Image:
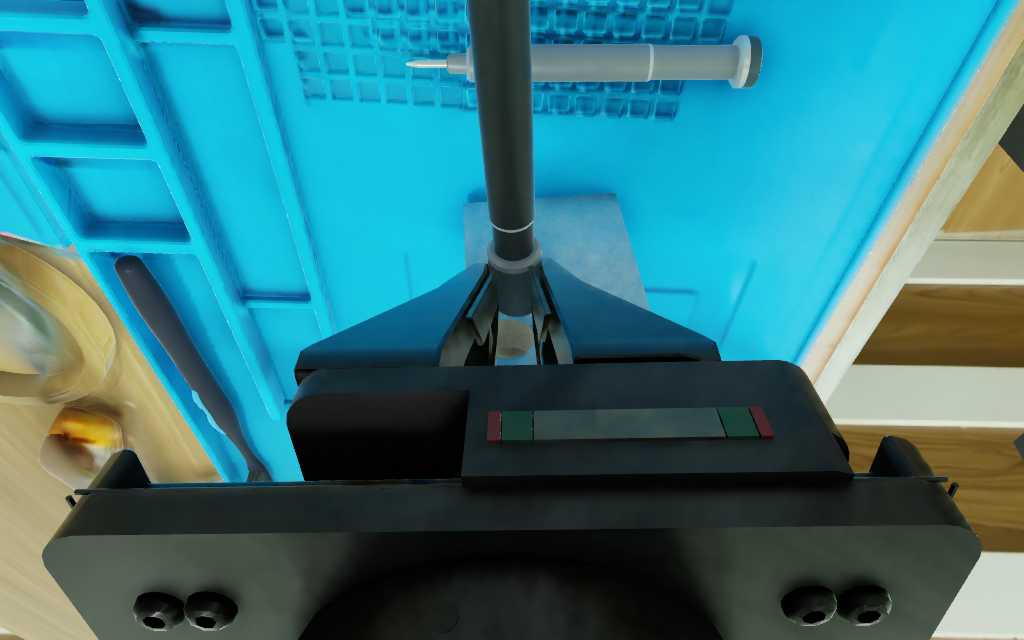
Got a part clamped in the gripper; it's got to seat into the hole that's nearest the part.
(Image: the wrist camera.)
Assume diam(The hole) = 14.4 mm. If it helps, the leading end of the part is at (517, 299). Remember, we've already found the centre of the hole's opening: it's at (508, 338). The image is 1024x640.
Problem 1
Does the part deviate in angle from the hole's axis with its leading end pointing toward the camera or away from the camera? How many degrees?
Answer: away, 5°

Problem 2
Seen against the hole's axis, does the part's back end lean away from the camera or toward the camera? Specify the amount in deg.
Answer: toward, 5°

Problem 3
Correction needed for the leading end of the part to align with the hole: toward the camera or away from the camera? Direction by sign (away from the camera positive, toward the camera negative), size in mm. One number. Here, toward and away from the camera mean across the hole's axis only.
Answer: +2.1

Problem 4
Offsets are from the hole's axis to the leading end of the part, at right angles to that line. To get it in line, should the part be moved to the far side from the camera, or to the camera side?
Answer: To the far side from the camera, 2.1 mm.
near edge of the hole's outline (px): (509, 358)
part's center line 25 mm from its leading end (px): (512, 230)
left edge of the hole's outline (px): (483, 339)
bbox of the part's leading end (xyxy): [492, 279, 542, 319]
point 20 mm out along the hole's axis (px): (506, 288)
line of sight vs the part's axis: 39°
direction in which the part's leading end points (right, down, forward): [0.05, 0.60, 0.80]
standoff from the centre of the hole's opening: 18.2 mm
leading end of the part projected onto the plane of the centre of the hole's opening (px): (518, 343)
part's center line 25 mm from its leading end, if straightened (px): (514, 224)
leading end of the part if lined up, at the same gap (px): (506, 293)
